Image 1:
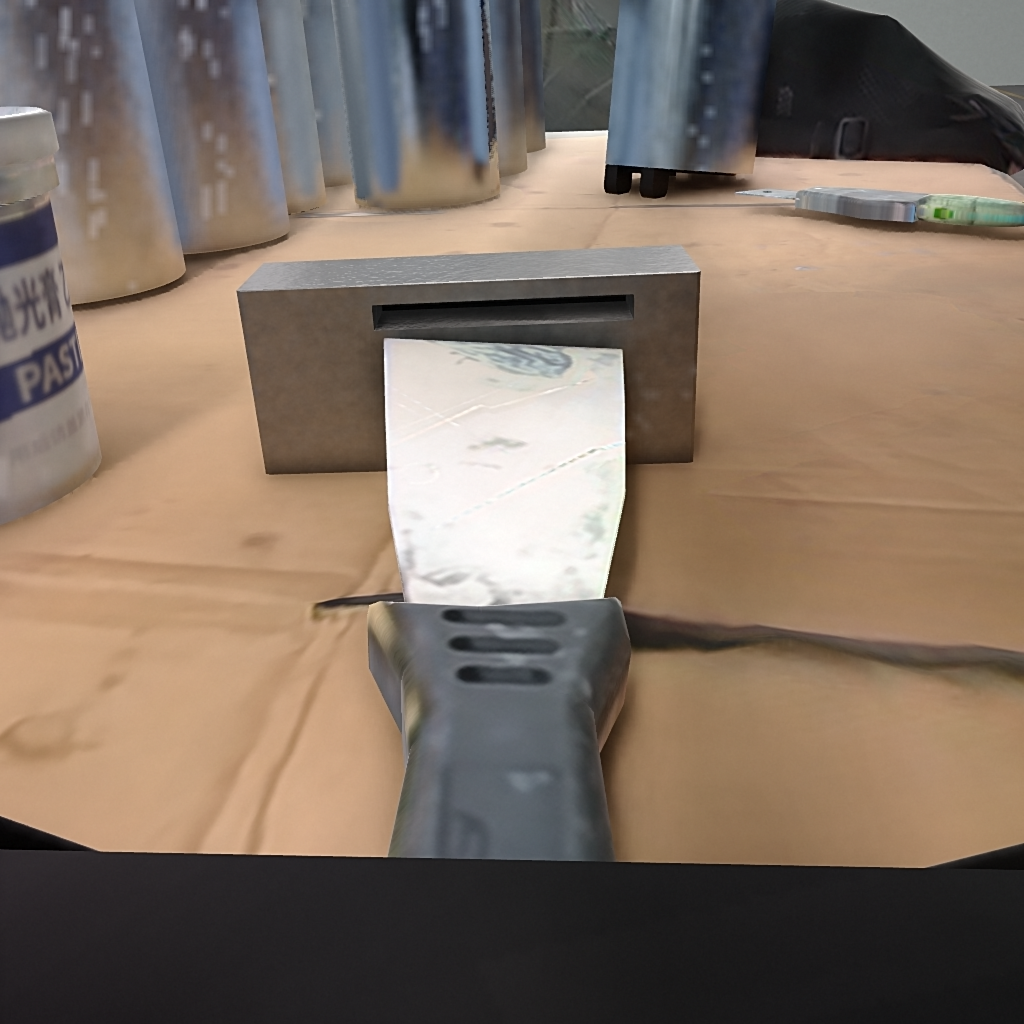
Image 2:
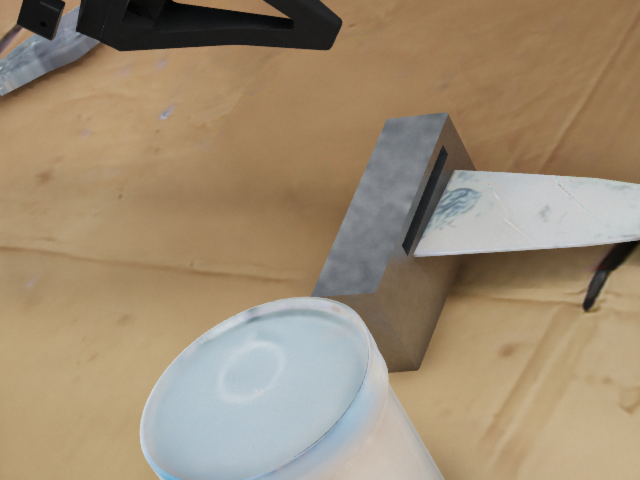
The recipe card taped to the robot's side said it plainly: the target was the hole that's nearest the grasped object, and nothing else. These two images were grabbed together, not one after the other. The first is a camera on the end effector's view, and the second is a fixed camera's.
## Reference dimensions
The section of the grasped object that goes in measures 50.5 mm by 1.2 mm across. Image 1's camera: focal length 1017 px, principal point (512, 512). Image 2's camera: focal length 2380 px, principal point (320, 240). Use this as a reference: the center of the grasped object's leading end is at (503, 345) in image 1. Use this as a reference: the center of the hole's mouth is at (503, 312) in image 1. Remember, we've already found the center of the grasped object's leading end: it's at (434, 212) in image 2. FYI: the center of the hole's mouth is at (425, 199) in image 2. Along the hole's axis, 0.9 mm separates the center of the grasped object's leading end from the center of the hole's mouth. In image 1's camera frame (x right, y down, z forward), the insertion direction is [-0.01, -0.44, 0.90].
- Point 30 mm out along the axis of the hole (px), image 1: (502, 355)
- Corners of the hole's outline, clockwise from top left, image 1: (371, 305), (634, 294), (633, 320), (374, 331)
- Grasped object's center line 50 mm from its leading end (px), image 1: (502, 462)
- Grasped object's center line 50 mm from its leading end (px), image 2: (559, 213)
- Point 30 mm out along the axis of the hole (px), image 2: (497, 192)
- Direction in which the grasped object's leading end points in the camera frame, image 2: [-0.90, -0.01, 0.43]
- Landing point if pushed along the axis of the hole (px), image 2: (432, 212)
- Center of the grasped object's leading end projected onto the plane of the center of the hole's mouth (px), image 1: (503, 344)

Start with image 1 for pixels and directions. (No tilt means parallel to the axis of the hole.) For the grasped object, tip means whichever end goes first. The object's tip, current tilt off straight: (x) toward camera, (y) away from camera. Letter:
x

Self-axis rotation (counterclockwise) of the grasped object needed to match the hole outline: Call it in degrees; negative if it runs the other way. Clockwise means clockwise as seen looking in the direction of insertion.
5.2

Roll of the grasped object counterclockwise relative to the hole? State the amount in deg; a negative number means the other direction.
-5.2

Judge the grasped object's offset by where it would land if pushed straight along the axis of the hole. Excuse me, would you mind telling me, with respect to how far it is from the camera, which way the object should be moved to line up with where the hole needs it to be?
Nearer the camera

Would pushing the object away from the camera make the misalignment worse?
Yes
